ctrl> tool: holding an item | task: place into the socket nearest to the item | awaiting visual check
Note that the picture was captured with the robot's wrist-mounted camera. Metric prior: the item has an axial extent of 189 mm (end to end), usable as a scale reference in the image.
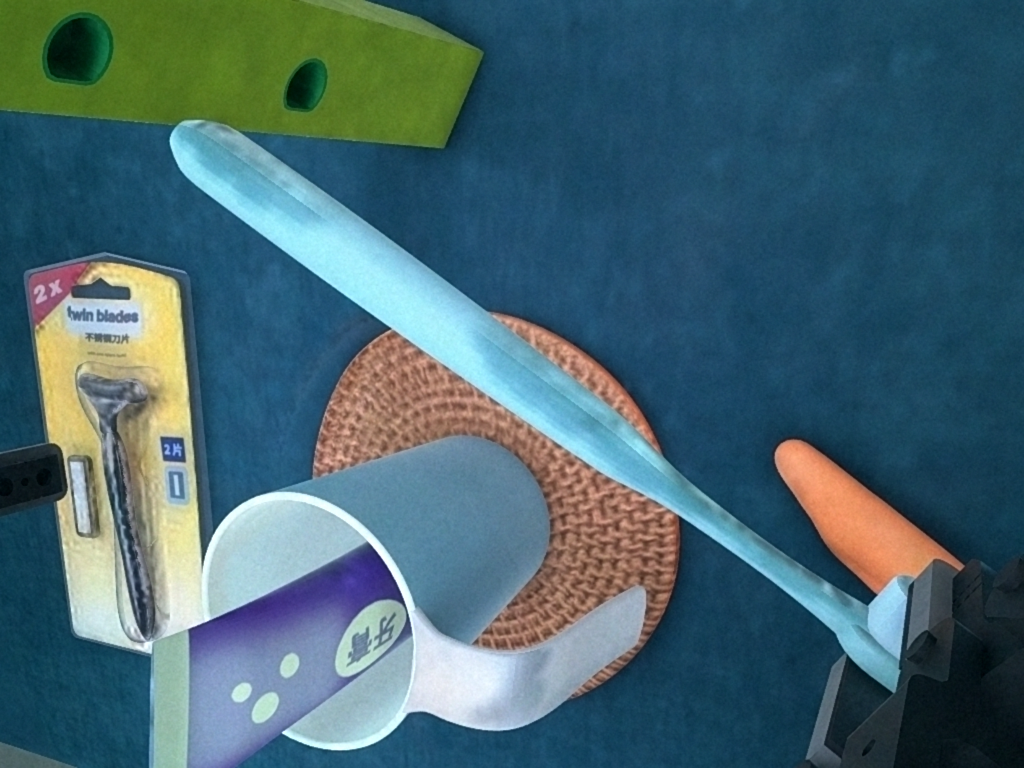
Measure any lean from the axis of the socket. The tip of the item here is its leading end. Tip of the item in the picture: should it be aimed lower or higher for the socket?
lower
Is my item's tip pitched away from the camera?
No.
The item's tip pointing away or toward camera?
toward
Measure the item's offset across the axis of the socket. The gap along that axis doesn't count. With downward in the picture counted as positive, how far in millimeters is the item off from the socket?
+2.8 mm
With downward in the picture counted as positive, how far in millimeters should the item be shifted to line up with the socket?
-2.8 mm
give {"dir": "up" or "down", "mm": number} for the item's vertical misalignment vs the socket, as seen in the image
{"dir": "down", "mm": 2.8}
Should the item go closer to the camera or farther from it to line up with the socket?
Closer
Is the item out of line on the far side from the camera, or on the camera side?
On the far side from the camera, 3.9 mm.
